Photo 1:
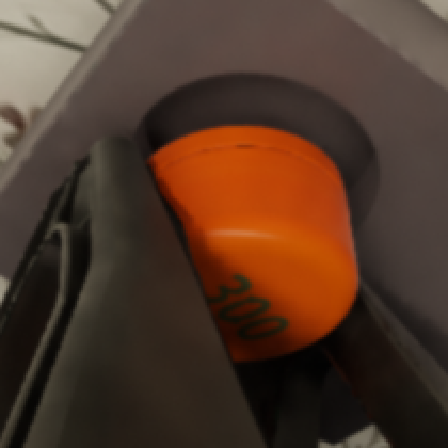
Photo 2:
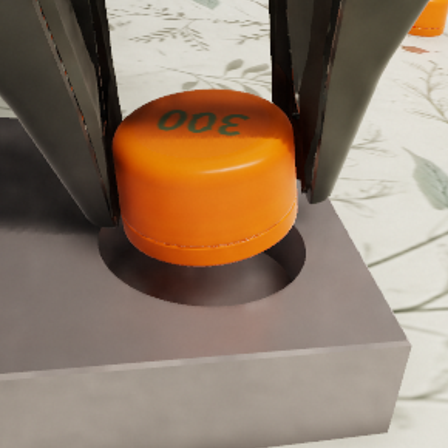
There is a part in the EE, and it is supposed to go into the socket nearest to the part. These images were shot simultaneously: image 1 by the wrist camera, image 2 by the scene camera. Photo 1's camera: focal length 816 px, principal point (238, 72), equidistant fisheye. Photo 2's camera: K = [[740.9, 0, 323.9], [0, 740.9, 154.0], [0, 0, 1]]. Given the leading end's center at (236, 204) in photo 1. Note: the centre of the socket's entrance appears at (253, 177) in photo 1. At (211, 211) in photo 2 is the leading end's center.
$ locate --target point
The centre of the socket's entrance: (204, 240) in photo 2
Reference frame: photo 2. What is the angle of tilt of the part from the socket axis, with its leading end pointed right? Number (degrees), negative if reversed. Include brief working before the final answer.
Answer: Leading end at (211, 211)
10 mm back along its center line: (206, 163)
If it were straight, that would be at (216, 161)
The difference has a component of 9.9 px left
At about 5.96 px/mm, that's 9.9 / 5.96 = 1.7 mm
Its rear end leans asin(1.7 / 10) = 10° that way, so its leading end points right
=> 10
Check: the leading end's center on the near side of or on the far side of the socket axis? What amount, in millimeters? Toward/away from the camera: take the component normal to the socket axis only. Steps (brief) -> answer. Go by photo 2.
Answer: Photo 2: leading end at (211, 211), socket at (204, 240)
Photo 1: leading end at (236, 204), socket at (253, 177)
Let g be the gap along the axis, d the offset away from photo 2's camera, and s the offset to the right in photo 2
s ≈ 0.6 mm
In photo 2 it looks 5.2 mm out along the axis: 0.83 g + 0.56 d = 5.2
In photo 1 it looks -1.7 mm across the axis (right is positive): -0.67 d - 0.74 s = -1.7
Solving: g = 5.0 mm, d = 1.9 mm
=> Far side, 1.9 mm
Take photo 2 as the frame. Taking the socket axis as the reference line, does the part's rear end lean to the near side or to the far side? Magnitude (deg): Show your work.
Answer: Leading end at (211, 211)
10 mm back along its center line: (206, 163)
If it were straight, that would be at (216, 161)
The difference has a component of 2.0 px to the near side
At about 2.78 px/mm, that's 2.0 / 2.78 = 0.7 mm
Its rear end leans asin(0.7 / 10) = 4° that way, so its leading end points to the far side
=> Near side, 4 degrees
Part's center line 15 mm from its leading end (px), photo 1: (242, 290)
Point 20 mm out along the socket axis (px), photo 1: (237, 281)
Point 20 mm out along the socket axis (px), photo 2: (215, 140)
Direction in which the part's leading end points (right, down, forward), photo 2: [0.00, 0.85, 0.52]
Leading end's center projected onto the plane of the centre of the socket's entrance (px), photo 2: (208, 235)
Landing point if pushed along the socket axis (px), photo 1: (240, 181)
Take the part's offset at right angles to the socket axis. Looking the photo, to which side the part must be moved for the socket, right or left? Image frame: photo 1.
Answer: Right
